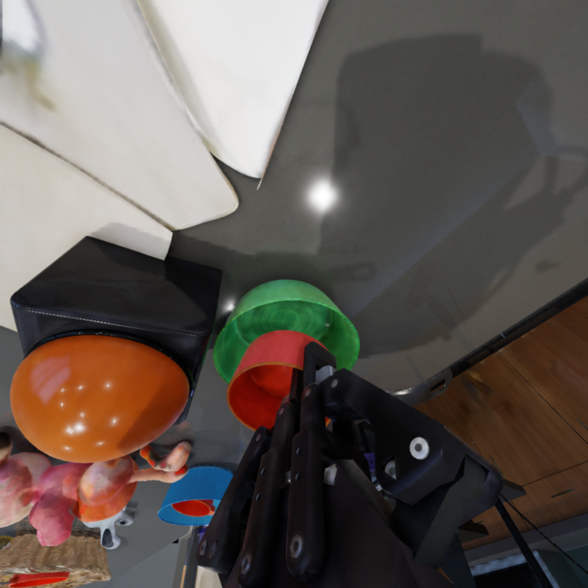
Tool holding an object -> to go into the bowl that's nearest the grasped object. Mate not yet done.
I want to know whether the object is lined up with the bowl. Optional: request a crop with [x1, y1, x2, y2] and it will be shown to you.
[140, 170, 450, 480]
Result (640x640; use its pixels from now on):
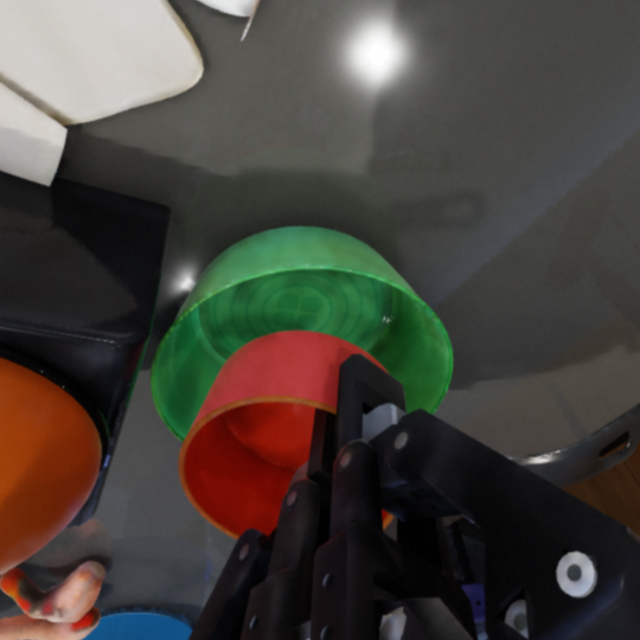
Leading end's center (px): [311, 401]
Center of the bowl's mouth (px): [306, 386]
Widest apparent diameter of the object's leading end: 180 px
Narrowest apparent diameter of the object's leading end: 132 px
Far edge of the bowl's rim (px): [316, 471]
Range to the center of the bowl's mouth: 21.9 cm
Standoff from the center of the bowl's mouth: 11 mm
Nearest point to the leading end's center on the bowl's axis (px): [309, 409]
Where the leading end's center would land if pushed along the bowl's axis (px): [308, 378]
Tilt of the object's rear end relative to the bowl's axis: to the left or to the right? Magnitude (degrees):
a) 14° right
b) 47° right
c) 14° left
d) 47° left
c
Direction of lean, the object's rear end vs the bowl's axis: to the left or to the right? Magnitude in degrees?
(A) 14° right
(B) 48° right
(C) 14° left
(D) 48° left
C
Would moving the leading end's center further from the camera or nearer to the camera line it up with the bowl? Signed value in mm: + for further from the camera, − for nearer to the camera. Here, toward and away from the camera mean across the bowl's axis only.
5
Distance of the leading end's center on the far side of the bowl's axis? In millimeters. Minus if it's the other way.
-5
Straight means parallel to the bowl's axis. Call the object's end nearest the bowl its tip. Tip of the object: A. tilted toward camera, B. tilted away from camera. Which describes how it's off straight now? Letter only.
B
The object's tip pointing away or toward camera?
away
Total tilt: 16°
